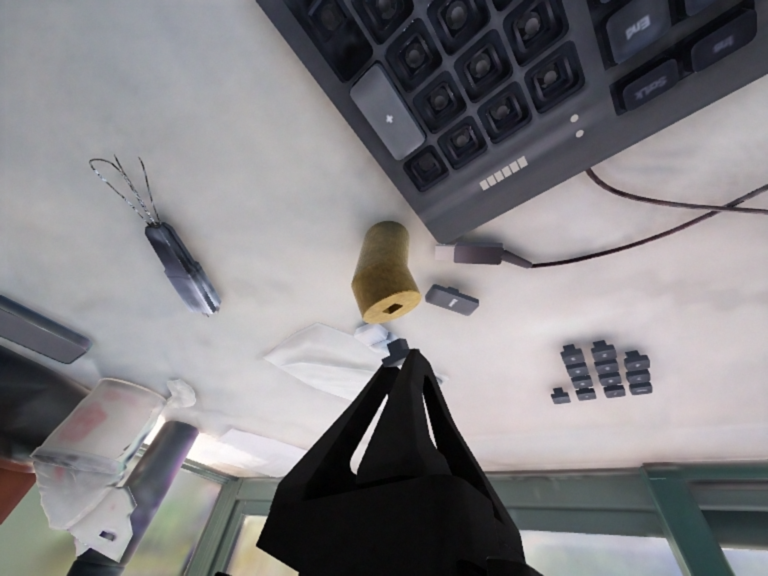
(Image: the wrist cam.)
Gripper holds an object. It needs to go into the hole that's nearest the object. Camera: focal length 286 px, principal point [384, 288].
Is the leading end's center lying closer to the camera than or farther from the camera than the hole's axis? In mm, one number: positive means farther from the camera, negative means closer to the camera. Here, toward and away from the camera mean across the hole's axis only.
6.7
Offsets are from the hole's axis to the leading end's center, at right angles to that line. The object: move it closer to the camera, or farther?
Closer
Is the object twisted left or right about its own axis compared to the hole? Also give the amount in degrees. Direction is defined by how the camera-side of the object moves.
Unclear from this view: somewhere between 8° left and 23° right. I'd look again from closer, or from another side.
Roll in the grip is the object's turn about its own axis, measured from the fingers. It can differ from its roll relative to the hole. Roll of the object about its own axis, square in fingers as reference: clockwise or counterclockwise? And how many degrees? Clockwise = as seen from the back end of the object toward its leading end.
Unclear from this view: probably between 27° clockwise and 3° counterclockwise. I'd look again from closer, or from another side.
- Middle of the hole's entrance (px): [392, 308]
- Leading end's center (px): [396, 341]
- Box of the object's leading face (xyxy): [385, 338, 406, 344]
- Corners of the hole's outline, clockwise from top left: [381, 312], [395, 303], [403, 305], [390, 314]
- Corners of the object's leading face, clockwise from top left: [385, 344], [398, 338], [406, 338], [394, 344]
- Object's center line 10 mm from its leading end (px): [402, 359]
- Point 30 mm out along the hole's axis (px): [414, 360]
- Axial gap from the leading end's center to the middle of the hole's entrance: 15.9 mm
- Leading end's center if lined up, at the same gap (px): [403, 334]
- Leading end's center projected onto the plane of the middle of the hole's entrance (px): [386, 316]
